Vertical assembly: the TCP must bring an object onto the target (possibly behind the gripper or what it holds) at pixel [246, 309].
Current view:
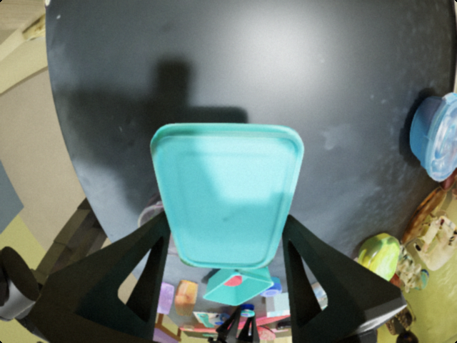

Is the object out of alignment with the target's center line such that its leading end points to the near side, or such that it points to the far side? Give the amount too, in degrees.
3° to the far side
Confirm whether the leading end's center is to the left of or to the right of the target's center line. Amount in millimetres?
Can't tell exactly from this view: probably between 7.0 mm left and 2.0 mm right. A closer look or another angle would help.
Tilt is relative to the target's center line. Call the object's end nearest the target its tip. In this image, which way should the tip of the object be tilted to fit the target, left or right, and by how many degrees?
Left, 8 degrees
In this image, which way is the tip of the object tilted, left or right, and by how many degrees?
Right, 8 degrees
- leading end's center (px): (246, 312)
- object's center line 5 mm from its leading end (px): (246, 314)
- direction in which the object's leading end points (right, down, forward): [0.18, -0.47, 0.86]
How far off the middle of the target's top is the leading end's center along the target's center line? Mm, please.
Unclear from this far: roughly 0 to 48 mm. A closer look would settle it.
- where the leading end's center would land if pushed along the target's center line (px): (246, 309)
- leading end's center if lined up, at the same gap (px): (247, 312)
